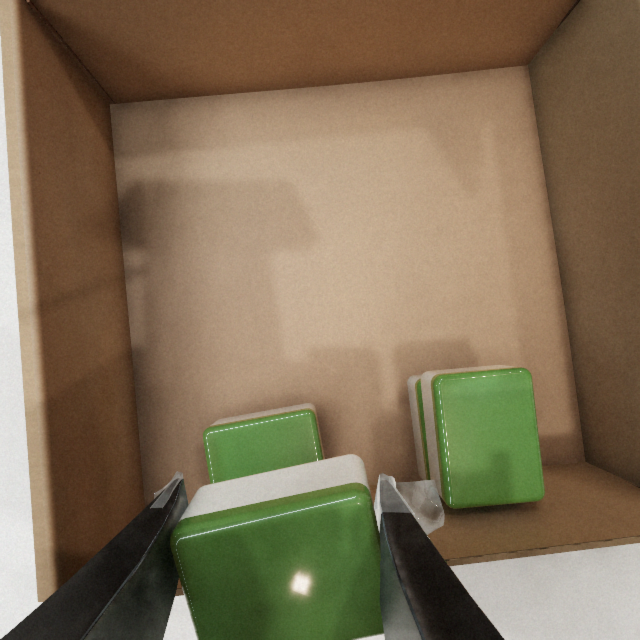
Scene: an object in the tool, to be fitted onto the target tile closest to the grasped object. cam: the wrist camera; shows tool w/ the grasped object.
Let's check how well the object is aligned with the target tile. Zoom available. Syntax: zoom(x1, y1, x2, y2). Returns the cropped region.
zoom(170, 310, 470, 610)
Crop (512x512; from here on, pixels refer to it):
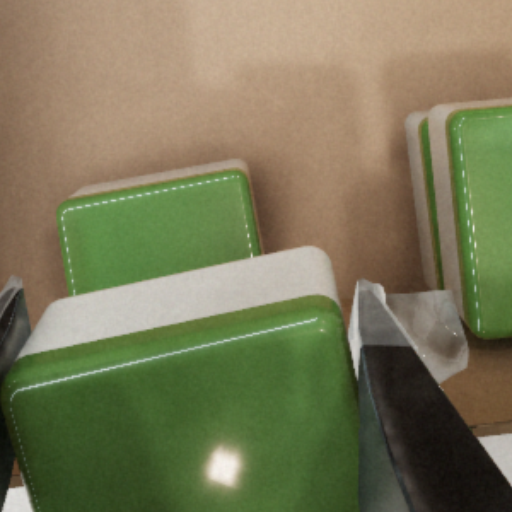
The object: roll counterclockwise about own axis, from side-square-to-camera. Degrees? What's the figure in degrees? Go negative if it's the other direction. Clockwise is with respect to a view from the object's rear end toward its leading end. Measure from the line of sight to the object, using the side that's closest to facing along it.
+21
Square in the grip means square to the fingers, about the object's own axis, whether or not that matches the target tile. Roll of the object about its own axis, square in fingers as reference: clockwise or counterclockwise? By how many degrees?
Counterclockwise, 13°
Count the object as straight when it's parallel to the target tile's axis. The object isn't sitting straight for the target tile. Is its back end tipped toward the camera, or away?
Away
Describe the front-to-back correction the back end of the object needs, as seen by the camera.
Leaning toward the camera
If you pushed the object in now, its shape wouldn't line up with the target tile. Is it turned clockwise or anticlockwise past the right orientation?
It's turned anticlockwise past it.
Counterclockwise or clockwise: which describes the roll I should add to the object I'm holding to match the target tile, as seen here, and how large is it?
Clockwise, 3°.
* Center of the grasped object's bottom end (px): (208,366)
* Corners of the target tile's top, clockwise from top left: (52,205), (245,170), (271,317), (75,352)
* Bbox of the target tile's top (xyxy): [52, 170, 271, 352]
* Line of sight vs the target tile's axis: 17°
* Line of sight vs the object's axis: 32°
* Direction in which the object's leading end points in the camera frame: [0.01, -0.11, 0.99]
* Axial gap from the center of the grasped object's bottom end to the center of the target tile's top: 47.9 mm
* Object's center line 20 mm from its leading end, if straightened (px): (198,436)
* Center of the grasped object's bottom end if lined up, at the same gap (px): (121,350)
